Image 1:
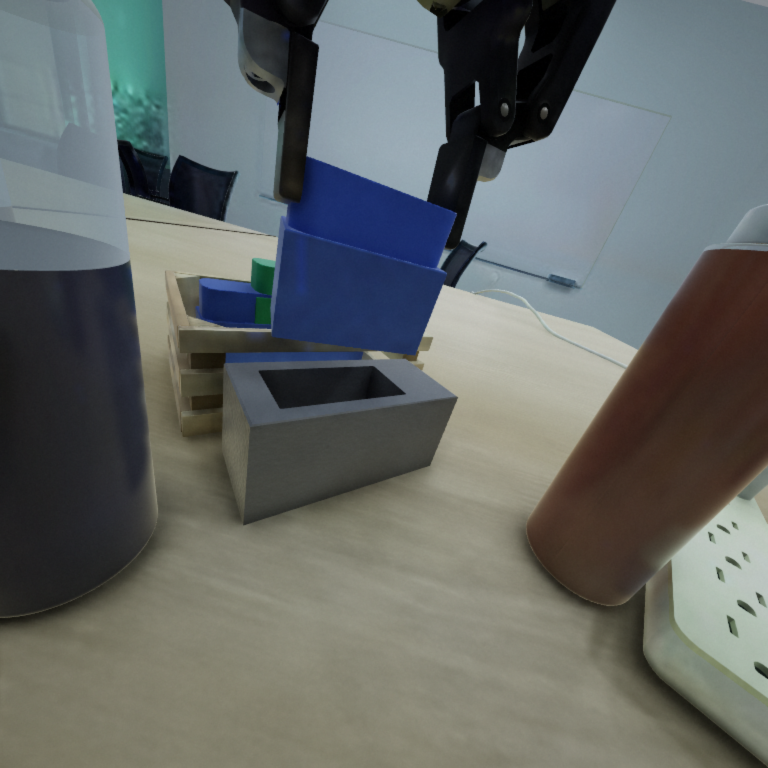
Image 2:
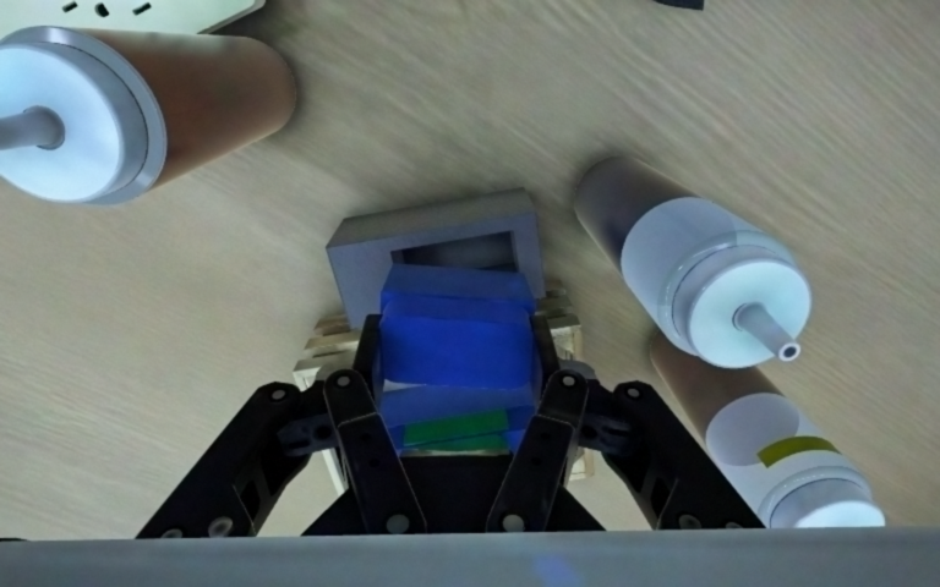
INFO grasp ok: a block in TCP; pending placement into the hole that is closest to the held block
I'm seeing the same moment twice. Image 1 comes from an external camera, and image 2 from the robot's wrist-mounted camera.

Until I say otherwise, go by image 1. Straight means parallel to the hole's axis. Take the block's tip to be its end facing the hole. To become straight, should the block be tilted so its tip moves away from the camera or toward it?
It should be tilted so its tip moves toward the camera.

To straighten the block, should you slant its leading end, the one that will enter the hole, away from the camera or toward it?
toward

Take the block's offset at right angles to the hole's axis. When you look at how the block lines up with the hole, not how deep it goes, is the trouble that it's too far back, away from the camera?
Yes

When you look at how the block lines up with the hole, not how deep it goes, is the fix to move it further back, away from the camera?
No

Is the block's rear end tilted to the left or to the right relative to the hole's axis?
Right

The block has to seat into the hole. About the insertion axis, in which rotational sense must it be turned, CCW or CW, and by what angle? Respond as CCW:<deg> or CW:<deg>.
CCW:15

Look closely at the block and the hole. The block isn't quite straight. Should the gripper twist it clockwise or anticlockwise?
anticlockwise

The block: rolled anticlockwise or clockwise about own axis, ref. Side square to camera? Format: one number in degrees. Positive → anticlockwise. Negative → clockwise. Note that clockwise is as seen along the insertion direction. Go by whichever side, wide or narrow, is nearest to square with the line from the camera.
+17
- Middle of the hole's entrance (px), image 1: [336, 383]
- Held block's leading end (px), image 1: [343, 331]
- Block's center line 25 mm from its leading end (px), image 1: [357, 276]
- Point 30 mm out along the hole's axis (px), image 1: [348, 323]
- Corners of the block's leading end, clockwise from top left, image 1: [270, 306], [393, 327], [415, 355], [271, 336]
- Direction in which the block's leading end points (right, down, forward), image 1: [-0.29, 0.82, 0.49]
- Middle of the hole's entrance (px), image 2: [457, 269]
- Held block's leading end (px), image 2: [456, 298]
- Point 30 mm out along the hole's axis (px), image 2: [457, 294]
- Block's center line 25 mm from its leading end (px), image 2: [456, 319]
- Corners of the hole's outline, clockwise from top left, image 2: [389, 251], [513, 229], [521, 286], [403, 306]
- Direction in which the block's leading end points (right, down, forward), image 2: [-0.02, -0.35, 0.94]
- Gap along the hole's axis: 24 mm
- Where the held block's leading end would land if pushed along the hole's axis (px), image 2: [456, 278]
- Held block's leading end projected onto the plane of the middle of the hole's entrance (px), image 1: [334, 377]

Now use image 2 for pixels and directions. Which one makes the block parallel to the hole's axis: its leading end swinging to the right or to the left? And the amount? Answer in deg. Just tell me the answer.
1° left
